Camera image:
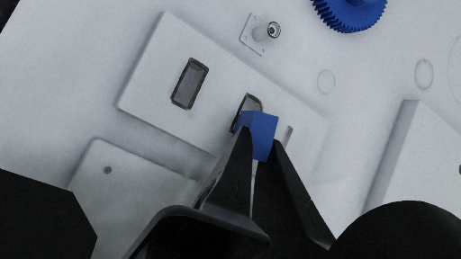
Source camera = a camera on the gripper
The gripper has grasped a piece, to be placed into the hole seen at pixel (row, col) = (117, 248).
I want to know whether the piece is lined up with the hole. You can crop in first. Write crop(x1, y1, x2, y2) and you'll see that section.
crop(200, 80, 320, 200)
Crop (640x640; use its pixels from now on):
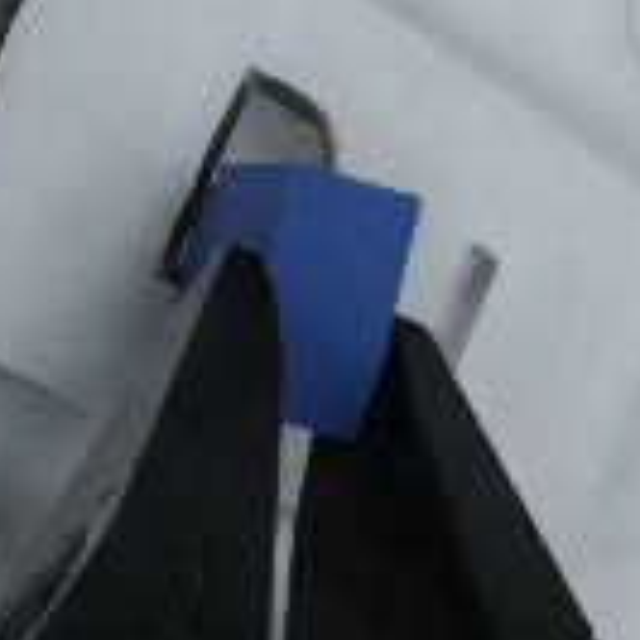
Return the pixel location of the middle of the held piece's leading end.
[219, 288]
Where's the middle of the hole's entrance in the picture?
[258, 201]
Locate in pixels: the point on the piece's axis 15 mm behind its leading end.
[278, 296]
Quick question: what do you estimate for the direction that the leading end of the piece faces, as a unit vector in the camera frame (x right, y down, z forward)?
[-0.32, -0.03, 0.95]
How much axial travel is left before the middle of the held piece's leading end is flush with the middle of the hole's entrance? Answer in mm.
3.6 mm
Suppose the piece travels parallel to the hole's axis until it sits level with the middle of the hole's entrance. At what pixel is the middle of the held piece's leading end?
[199, 285]
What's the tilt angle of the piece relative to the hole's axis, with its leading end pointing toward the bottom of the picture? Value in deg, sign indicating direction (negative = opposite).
1
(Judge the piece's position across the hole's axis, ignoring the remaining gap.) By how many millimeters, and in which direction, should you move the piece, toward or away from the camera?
5.6 mm away from the camera
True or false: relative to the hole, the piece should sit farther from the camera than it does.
True
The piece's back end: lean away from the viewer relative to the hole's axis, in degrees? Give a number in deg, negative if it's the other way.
-11
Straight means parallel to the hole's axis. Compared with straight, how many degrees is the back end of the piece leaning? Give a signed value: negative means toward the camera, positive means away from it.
-11°
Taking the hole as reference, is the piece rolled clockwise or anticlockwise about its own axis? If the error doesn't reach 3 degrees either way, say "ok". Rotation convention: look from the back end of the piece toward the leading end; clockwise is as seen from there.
anticlockwise
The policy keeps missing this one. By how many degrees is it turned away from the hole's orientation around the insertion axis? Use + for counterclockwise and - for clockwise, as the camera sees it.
12°
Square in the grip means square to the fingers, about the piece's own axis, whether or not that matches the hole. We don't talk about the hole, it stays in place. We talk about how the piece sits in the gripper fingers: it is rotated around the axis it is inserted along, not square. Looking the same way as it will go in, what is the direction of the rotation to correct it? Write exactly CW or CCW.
CW
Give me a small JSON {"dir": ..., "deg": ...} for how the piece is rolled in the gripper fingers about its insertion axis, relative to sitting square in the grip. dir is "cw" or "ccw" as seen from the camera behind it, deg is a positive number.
{"dir": "ccw", "deg": 9}
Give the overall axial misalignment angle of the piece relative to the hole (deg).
11
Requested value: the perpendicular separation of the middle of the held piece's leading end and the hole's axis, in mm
10.4
